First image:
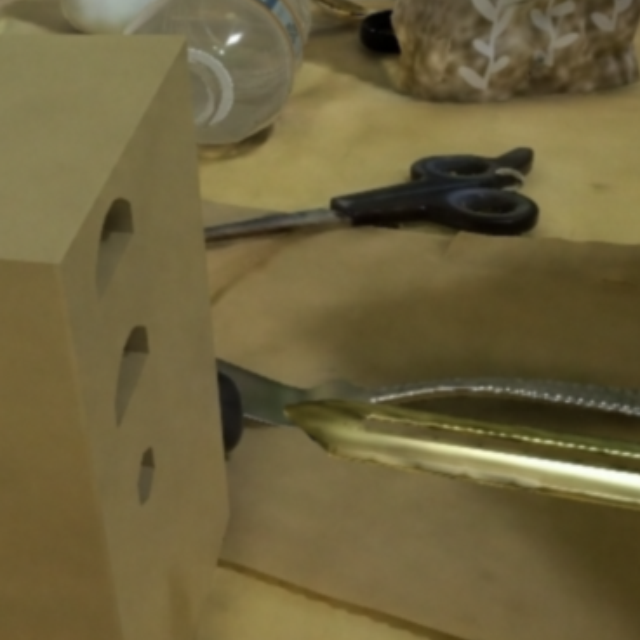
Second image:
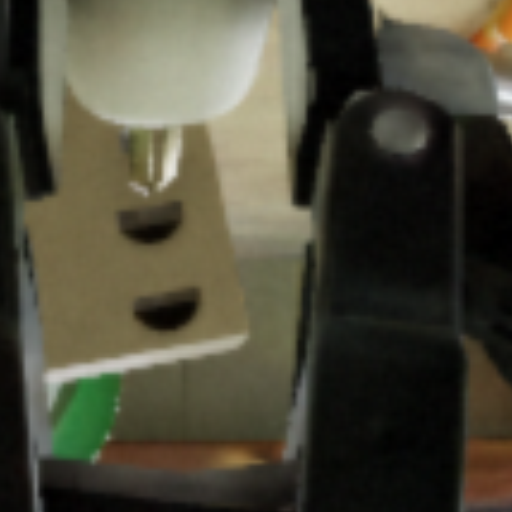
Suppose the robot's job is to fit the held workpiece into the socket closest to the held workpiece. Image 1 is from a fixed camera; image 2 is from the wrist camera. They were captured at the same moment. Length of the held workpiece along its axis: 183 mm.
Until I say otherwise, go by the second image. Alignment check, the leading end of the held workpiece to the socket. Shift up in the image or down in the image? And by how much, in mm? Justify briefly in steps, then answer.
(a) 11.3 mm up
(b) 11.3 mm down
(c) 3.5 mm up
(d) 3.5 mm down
Leading end at (153, 191), socket at (152, 224)
Gap along the axis ≈ 19.8 mm
Pushed straight in, it lands at (153, 209)
Its miss has a component of 15.1 px up in the image
Scale that way ≈ 4.34 px/mm
Offset = 15.1 / 4.34 = 3.5 mm
Final answer: d
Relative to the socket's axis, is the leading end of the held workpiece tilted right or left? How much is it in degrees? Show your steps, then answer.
Leading end at (153, 191)
50 mm back along its center line: (158, 112)
If it were straight, that would be at (152, 131)
The difference has a component of 5.7 px right
At about 5.86 px/mm, that's 5.7 / 5.86 = 1.0 mm
Its tail end leans asin(1.0 / 50) = 1° that way, so its leading end points left
Final answer: Left, 1 deg
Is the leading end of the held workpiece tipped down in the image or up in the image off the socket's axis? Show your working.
Leading end at (153, 191)
50 mm back along its center line: (158, 112)
If it were straight, that would be at (152, 131)
The difference has a component of 18.2 px up in the image
At about 5.65 px/mm, that's 18.2 / 5.65 = 3.2 mm
Its tail end leans asin(3.2 / 50) = 4° that way, so its leading end points down in the image
Final answer: Down
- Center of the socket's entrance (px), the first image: (130, 365)
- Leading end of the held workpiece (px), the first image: (283, 409)
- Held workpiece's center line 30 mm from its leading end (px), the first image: (546, 461)
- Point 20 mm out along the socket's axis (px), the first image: (285, 384)
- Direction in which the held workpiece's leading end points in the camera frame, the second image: [0.00, 0.24, 0.97]
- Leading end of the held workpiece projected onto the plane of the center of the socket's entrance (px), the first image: (131, 389)
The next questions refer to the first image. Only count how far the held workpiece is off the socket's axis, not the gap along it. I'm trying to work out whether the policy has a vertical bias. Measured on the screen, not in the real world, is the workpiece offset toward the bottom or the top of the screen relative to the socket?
Bottom
